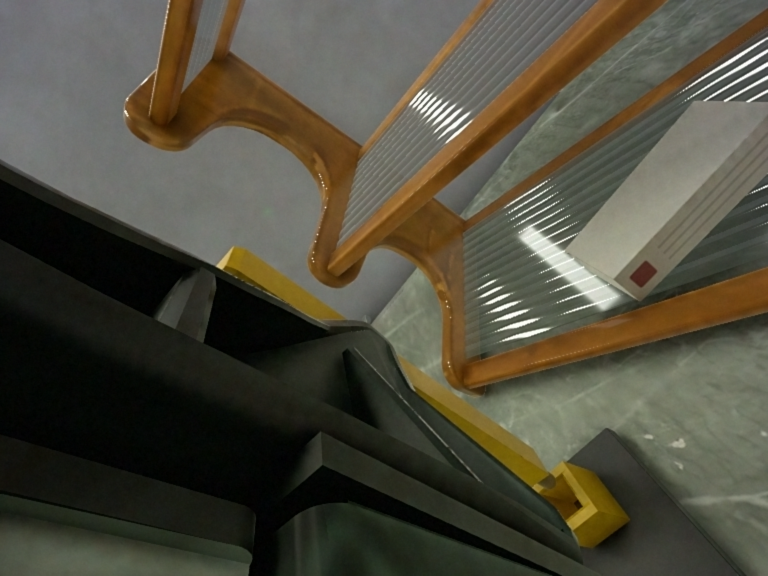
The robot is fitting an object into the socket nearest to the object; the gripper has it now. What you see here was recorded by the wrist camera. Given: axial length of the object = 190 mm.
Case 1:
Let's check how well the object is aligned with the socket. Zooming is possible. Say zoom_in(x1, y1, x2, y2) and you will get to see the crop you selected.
zoom_in(490, 410, 640, 560)
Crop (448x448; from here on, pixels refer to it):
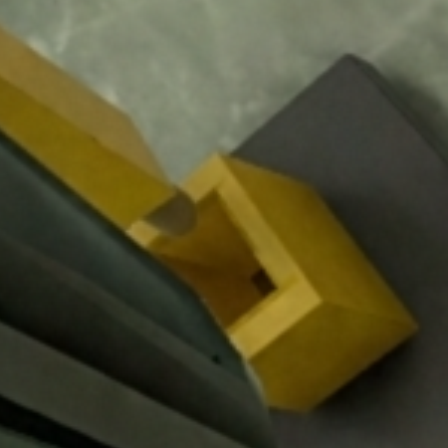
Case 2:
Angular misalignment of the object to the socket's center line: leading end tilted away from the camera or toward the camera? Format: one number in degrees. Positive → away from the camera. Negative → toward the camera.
+7
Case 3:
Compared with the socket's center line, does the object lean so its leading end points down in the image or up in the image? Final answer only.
down
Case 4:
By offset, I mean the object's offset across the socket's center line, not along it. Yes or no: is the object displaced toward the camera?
No
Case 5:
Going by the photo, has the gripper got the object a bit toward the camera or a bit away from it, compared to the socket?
A bit away from the camera, 4.0 mm.
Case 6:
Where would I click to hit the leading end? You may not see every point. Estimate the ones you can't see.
(181, 217)
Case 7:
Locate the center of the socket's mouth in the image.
(210, 268)
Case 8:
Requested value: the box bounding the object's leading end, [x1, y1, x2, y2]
[162, 195, 201, 239]
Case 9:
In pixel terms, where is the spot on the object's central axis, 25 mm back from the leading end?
(109, 171)
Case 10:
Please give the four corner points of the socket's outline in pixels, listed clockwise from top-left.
(146, 249), (214, 191), (281, 289), (205, 349)
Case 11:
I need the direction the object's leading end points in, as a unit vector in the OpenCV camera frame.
[0.69, 0.55, 0.47]
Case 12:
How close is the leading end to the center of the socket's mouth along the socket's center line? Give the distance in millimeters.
2.7 mm
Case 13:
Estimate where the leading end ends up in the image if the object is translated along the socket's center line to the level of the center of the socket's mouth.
(190, 220)
